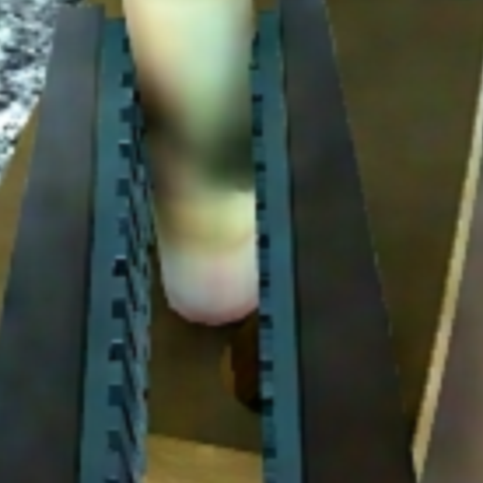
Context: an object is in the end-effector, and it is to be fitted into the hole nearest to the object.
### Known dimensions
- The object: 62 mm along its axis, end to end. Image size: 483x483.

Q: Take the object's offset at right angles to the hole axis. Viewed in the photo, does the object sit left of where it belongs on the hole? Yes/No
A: Yes

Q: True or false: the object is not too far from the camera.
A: False

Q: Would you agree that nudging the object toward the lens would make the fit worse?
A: No

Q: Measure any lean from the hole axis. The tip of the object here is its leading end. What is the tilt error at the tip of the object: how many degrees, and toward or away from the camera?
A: 4° toward the camera

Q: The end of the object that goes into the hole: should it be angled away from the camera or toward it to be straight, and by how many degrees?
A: Away from the camera, 4°
